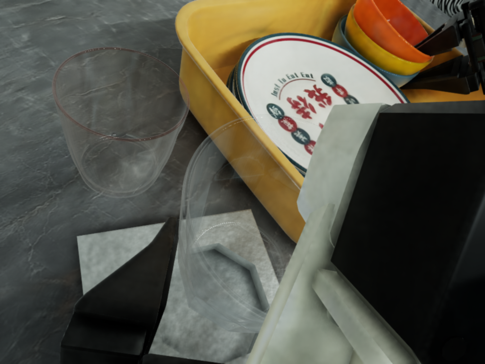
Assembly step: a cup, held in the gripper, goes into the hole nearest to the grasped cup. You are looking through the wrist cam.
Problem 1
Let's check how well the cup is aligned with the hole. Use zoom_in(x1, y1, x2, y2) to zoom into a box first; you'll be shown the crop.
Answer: zoom_in(120, 104, 380, 364)
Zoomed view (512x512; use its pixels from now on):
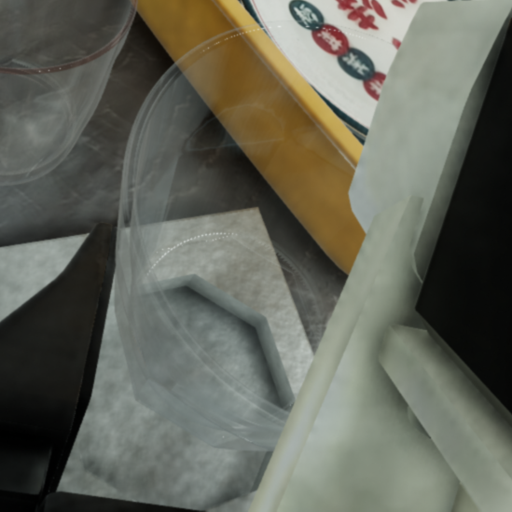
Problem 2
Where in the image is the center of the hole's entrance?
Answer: (184, 384)
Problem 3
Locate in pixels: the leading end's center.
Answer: (220, 331)
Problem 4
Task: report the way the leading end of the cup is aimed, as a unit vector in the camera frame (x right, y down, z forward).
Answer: [-0.29, 0.49, 0.82]
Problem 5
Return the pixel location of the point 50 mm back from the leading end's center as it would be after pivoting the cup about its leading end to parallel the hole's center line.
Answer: (286, 262)
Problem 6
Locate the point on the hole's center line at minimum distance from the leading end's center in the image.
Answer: (193, 374)
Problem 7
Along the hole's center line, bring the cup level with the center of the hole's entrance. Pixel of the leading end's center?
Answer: (210, 342)
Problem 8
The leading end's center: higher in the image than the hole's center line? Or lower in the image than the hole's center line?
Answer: Higher
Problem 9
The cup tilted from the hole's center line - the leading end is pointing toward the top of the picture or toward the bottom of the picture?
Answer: Up
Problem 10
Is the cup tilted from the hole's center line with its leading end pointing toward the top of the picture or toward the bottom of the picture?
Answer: Up
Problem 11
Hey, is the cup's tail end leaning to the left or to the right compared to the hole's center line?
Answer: Left
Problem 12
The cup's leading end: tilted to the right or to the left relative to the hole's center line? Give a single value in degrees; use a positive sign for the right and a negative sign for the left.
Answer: 2
